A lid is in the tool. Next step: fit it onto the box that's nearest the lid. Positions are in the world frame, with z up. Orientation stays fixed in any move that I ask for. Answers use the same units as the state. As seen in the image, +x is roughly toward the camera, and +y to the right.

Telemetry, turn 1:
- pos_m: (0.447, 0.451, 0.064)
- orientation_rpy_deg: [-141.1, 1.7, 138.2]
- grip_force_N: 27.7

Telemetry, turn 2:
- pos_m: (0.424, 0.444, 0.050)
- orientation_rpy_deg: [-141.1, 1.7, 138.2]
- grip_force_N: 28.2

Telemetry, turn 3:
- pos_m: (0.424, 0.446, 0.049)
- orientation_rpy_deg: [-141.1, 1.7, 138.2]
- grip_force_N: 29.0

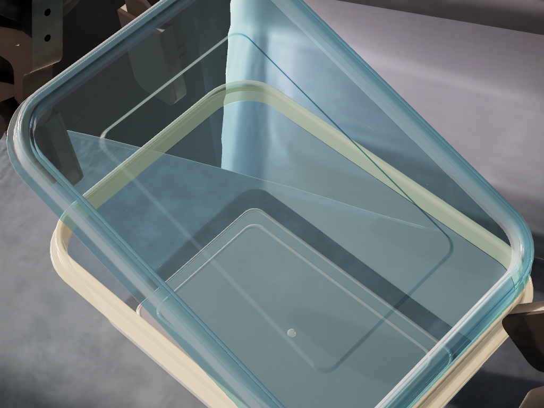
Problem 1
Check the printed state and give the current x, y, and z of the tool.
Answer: (0.424, 0.446, 0.049)

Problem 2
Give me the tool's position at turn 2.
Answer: (0.424, 0.444, 0.050)

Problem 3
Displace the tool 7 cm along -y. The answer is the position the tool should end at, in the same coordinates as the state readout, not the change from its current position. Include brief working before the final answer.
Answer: Now at (0.424, 0.446, 0.049)
Move by (0.000, -0.070, 0.000)
x: 0.424 + 0.000 = 0.424
y: 0.446 - 0.070 = 0.376
z: 0.049 + 0.000 = 0.049
Final answer: (0.424, 0.376, 0.049)

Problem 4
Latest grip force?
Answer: 29.0 N
